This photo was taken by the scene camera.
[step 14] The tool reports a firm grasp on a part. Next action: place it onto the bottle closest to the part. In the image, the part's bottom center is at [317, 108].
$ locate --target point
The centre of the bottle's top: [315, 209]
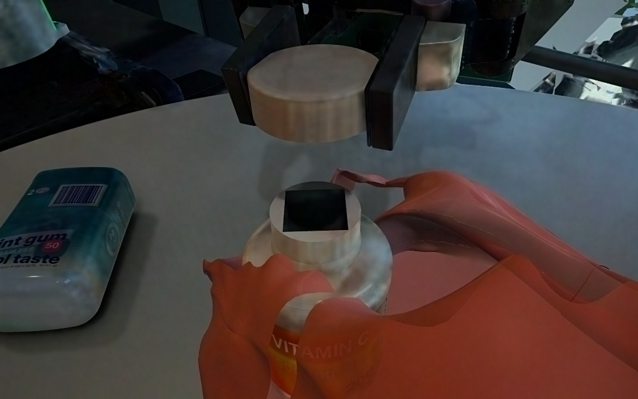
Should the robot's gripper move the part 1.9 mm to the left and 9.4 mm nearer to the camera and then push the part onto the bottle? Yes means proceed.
Yes. It's already straight, so go ahead.

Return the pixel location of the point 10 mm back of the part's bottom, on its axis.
[315, 77]

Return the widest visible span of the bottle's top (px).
92 px

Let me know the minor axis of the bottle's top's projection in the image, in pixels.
60 px

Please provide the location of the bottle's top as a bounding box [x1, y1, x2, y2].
[269, 181, 360, 242]

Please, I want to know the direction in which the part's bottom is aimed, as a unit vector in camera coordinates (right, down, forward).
[0.04, 0.77, 0.63]

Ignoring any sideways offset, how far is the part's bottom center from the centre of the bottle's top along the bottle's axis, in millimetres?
32.5 mm

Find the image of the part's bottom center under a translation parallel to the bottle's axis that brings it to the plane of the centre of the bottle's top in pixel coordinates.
[319, 191]

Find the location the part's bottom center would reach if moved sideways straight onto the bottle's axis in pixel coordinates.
[311, 124]
